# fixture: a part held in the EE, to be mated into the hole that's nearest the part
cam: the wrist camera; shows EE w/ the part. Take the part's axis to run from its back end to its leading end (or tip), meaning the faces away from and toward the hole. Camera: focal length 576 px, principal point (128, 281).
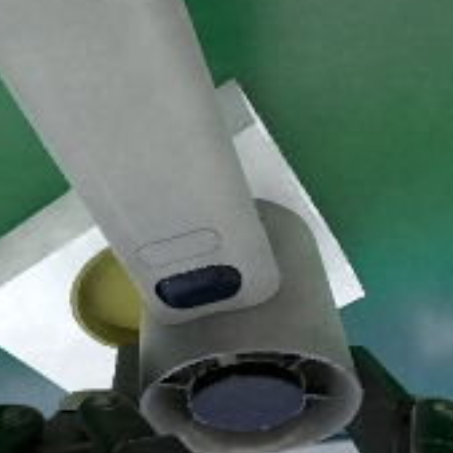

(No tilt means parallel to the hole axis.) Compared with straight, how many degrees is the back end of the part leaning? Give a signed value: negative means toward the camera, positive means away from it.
+4°
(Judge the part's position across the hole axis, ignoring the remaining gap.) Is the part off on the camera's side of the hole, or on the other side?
the camera's side
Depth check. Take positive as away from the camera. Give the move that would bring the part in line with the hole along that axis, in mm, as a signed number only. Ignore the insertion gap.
+19.5
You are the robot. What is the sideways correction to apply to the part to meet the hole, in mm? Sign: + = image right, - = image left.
-26.9 mm
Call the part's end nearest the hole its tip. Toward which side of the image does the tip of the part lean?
Right
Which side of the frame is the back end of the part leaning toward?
Left
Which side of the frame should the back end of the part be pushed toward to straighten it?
Right
